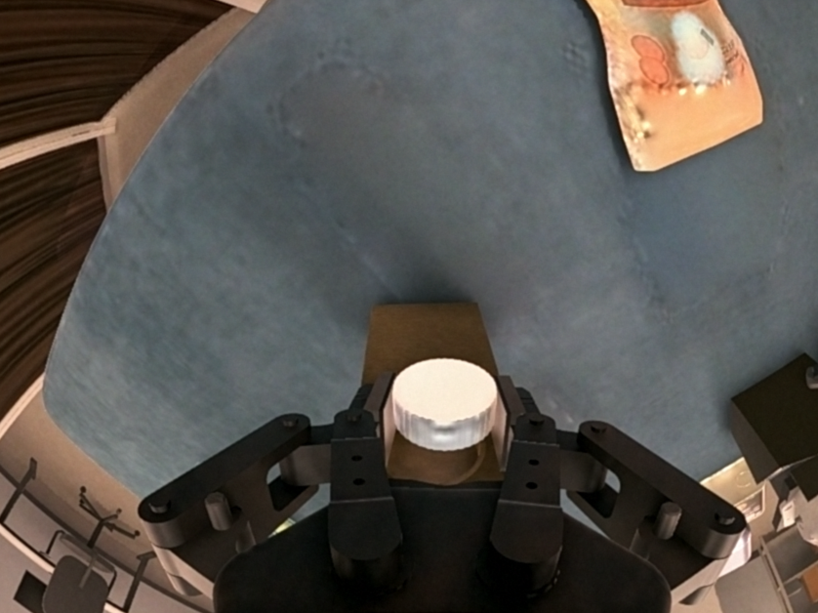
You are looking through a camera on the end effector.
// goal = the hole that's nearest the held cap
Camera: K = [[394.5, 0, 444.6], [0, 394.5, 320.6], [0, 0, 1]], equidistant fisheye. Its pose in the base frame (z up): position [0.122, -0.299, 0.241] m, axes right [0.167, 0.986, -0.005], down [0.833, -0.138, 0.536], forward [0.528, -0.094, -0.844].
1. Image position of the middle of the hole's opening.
[430, 443]
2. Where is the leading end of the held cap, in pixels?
[444, 414]
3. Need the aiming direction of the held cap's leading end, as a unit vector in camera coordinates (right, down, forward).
[-0.02, 0.89, 0.46]
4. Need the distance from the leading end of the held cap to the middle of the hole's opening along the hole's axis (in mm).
11.9 mm
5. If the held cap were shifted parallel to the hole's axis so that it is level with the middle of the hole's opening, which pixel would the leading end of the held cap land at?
[443, 434]
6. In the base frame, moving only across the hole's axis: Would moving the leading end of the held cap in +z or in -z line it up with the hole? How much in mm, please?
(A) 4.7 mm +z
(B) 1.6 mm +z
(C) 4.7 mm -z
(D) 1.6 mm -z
A
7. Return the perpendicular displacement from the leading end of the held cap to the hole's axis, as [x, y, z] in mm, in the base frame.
[-1.0, -5.1, 4.7]
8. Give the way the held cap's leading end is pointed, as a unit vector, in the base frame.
[0.98, -0.19, 0.09]
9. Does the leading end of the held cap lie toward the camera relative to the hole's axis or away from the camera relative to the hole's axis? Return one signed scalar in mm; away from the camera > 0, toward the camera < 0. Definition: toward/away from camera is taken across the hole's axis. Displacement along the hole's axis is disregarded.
+4.7
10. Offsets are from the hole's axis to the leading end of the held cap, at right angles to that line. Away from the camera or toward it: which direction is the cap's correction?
Toward the camera.
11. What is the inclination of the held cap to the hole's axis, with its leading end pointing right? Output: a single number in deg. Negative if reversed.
0
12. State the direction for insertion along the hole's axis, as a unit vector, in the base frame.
[0.98, -0.18, 0.00]
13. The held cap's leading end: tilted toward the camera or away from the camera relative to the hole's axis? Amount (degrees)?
Toward, 5 degrees
